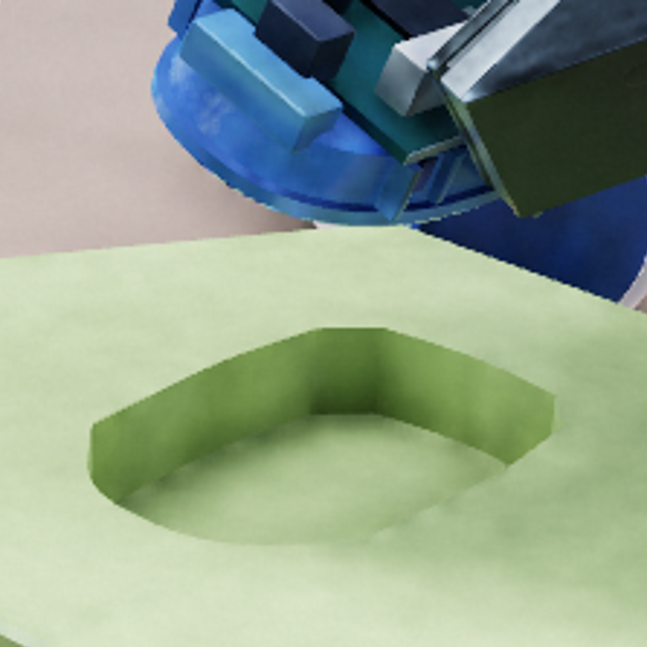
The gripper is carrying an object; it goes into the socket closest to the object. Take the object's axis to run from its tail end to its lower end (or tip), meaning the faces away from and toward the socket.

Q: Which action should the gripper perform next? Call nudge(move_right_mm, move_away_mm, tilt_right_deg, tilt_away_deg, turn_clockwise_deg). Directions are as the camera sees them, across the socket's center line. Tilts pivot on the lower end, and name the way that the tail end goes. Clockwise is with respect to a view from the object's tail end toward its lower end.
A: nudge(-1.3, -2.9, -17, 13, 0)
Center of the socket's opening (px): (319, 433)
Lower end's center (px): (356, 119)
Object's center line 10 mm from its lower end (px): (394, 34)
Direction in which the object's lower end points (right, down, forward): [-0.34, 0.69, 0.64]
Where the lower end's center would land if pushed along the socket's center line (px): (333, 421)
